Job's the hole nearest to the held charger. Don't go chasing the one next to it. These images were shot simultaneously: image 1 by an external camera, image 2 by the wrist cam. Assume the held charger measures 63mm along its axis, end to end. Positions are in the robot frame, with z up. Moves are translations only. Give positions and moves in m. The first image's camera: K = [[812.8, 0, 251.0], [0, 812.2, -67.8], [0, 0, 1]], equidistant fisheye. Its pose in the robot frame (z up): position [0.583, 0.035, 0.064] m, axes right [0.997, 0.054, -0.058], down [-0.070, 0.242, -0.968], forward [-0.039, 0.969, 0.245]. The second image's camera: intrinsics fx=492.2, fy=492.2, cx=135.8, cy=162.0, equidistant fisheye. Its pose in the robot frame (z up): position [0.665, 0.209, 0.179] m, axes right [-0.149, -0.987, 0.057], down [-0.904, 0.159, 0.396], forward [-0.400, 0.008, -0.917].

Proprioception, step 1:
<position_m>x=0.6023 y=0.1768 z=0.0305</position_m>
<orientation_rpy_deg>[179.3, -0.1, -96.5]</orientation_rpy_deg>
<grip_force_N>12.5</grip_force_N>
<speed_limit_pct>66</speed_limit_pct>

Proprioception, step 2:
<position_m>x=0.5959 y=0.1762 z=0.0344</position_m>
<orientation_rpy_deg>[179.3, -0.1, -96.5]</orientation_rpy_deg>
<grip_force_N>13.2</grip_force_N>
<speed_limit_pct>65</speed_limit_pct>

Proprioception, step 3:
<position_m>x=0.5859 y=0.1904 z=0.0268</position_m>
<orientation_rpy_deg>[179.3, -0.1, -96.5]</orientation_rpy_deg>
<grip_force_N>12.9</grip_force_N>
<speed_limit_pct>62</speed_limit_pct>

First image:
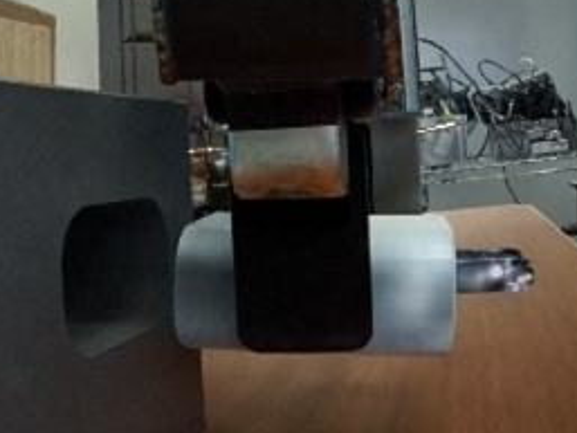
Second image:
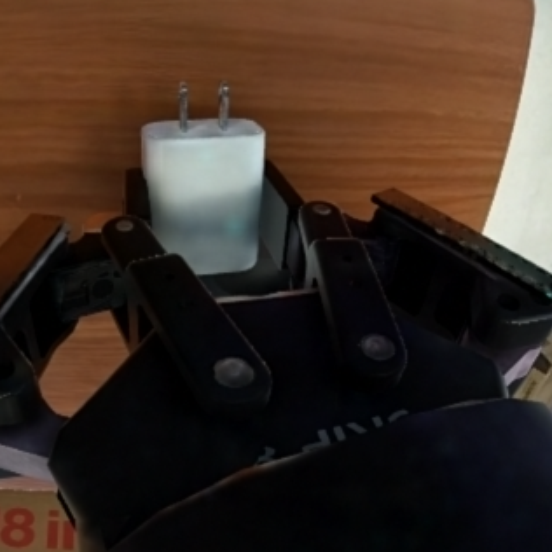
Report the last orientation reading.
[179.3, -0.1, -96.5]
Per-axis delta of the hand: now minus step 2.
x=-0.0100 y=0.0142 z=-0.0076
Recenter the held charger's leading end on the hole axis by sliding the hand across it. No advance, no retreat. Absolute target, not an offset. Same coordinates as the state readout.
x=0.5801 y=0.1668 z=0.0315
